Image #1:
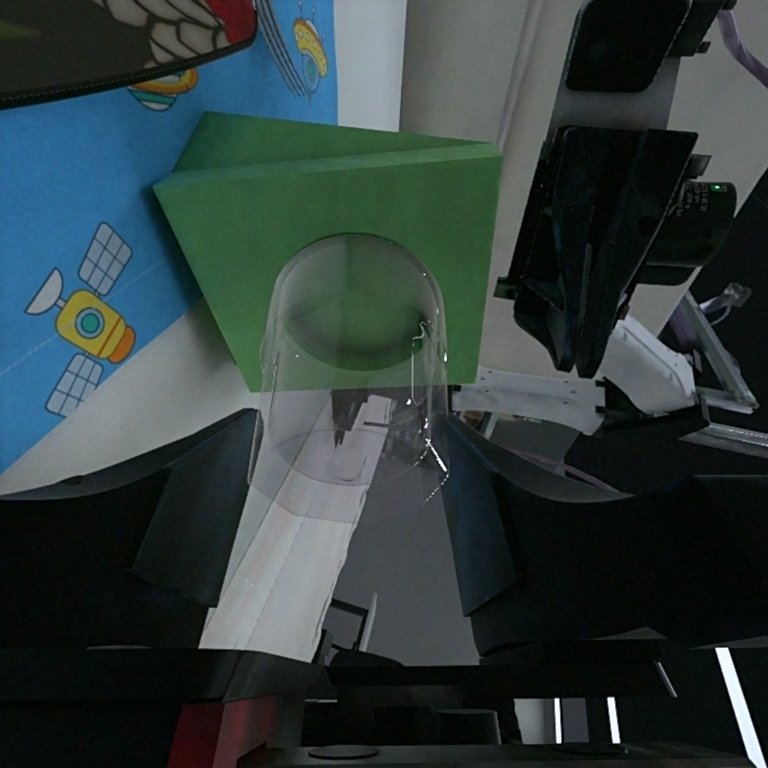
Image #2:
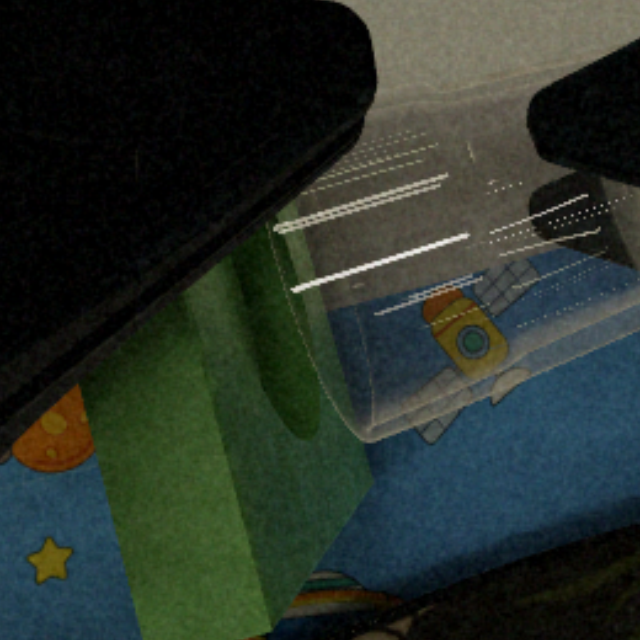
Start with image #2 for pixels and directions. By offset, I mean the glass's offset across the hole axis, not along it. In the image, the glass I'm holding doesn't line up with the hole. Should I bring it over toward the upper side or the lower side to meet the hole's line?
upper
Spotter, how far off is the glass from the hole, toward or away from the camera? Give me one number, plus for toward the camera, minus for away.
+2.5 mm
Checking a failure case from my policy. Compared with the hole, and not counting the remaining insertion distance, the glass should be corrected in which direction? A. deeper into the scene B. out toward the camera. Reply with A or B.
A
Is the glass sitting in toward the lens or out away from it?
in
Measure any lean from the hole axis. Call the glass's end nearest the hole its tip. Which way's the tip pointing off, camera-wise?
Away from the camera.
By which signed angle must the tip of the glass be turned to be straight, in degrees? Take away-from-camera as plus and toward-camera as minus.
-2°
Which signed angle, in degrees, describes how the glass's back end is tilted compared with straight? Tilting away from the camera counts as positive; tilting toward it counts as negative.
-2°
